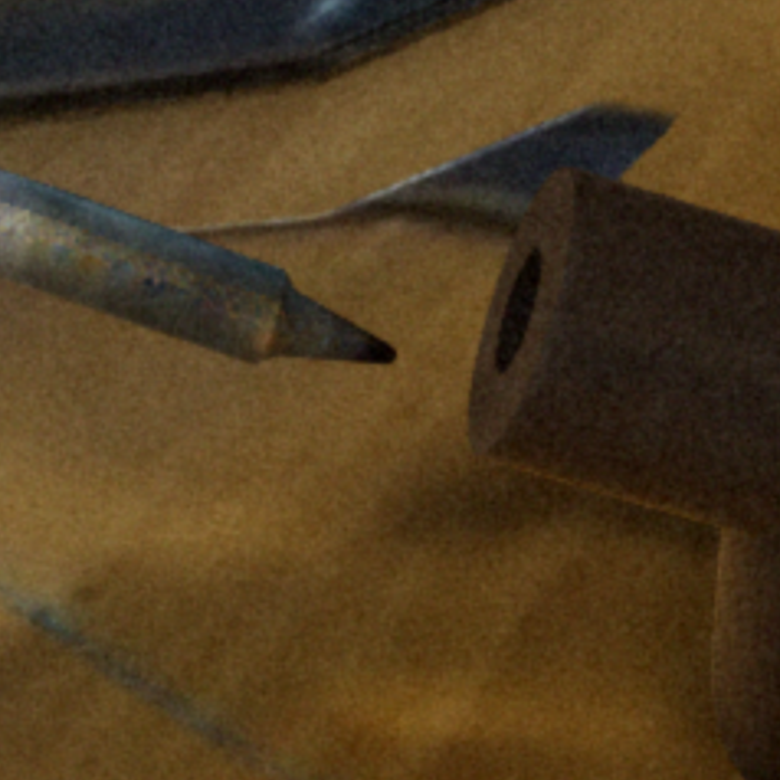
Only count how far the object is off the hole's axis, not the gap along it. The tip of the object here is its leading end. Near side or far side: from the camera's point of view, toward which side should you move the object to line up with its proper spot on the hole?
Far side
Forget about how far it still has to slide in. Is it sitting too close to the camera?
Yes
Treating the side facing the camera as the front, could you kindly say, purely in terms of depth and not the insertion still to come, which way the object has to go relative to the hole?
Toward the back
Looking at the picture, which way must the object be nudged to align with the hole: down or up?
Up
